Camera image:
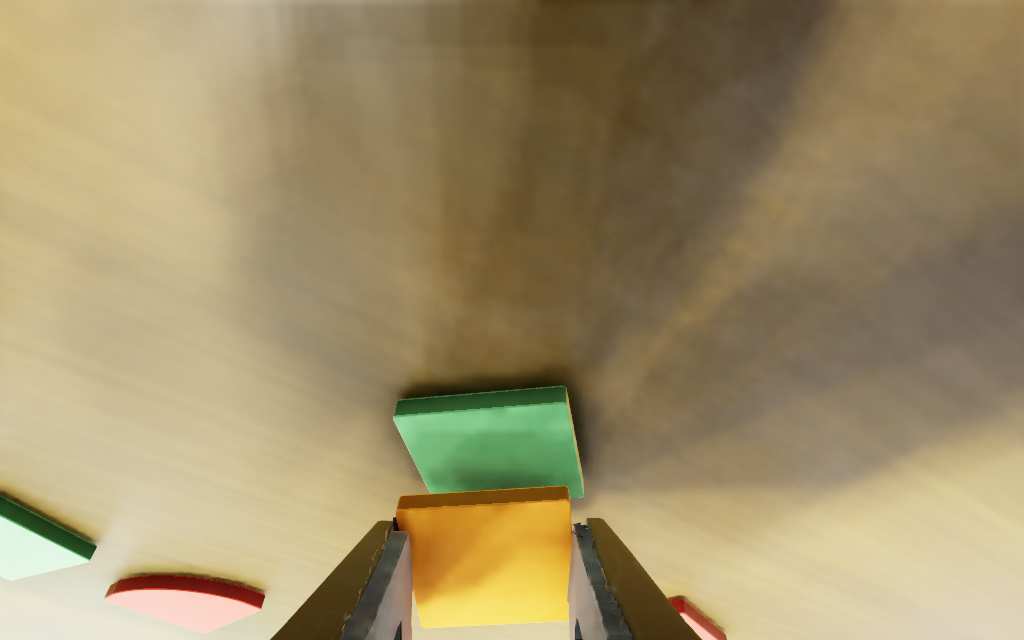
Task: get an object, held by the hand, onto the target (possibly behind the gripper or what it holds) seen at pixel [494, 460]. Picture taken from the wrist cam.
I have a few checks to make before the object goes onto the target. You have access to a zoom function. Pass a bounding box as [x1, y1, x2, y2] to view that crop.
[270, 260, 650, 640]
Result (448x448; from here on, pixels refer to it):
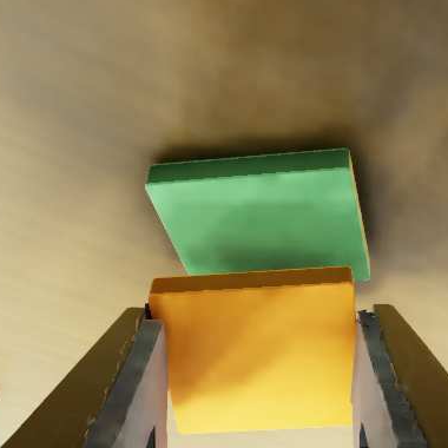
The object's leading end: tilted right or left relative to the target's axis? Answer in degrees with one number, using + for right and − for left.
-0.4
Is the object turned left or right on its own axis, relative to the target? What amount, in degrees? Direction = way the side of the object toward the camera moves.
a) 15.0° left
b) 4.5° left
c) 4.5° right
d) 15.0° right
c
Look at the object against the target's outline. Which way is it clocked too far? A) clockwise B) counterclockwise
A
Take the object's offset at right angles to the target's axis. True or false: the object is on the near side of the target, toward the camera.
False
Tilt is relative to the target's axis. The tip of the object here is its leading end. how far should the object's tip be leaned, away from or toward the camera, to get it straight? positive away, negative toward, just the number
-17.6°
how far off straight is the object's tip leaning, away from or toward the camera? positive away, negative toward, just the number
+17.6°
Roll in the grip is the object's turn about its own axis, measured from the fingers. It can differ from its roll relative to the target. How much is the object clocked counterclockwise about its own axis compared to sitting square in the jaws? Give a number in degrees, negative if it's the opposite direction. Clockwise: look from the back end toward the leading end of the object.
6.4
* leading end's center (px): (261, 344)
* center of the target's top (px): (264, 236)
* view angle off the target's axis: 56.9°
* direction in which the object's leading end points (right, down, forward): [0.01, -0.45, 0.89]
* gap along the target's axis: 9 mm
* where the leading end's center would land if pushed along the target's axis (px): (265, 281)
